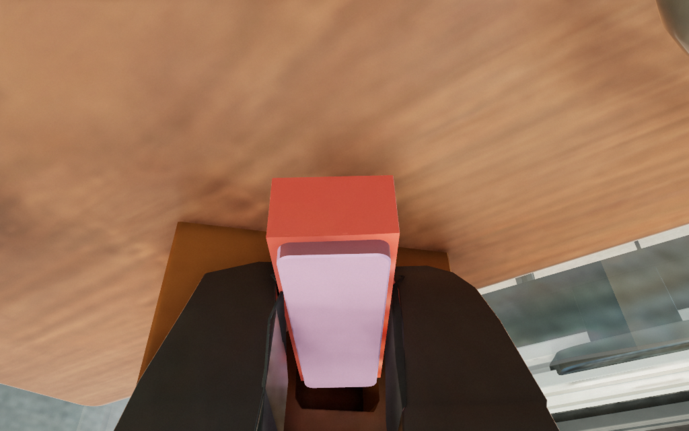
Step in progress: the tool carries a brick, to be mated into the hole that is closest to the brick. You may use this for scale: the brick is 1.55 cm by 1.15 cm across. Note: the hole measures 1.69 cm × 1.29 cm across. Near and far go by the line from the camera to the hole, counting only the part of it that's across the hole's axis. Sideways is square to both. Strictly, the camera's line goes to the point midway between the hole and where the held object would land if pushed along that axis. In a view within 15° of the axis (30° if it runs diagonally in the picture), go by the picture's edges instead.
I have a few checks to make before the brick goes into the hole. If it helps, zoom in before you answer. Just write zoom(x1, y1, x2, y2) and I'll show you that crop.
zoom(150, 71, 510, 431)
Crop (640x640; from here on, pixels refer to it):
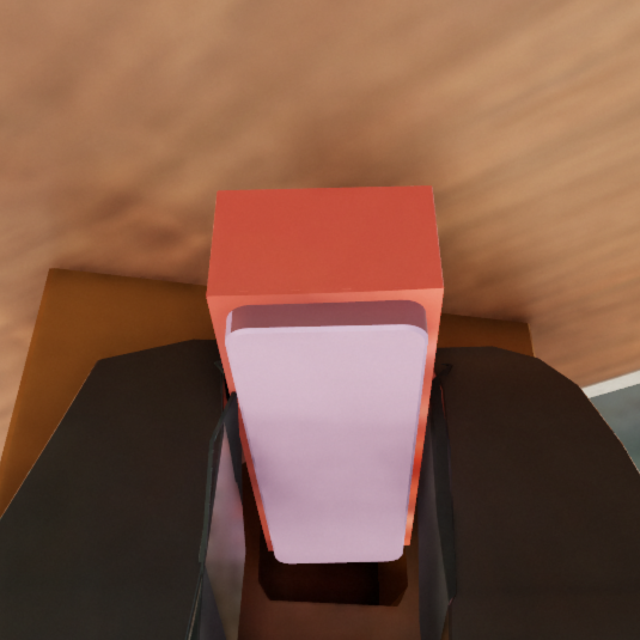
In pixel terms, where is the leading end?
[338, 514]
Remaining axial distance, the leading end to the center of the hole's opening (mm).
3.1 mm
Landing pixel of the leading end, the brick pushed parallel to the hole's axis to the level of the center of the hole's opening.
[332, 525]
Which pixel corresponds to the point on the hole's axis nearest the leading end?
[339, 534]
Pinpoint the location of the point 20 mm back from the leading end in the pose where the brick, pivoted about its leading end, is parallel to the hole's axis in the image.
[384, 434]
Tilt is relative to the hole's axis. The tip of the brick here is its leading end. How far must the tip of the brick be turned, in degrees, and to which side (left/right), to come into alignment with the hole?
11 degrees, left
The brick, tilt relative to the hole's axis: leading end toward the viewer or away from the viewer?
away
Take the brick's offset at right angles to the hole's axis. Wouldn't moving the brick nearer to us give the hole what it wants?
Yes
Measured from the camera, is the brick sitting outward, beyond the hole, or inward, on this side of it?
Outward
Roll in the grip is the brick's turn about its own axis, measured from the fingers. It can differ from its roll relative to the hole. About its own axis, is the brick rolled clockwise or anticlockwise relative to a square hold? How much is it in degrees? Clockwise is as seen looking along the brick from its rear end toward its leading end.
anticlockwise, 1 degree
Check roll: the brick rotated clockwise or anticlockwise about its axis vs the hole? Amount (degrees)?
0 degrees
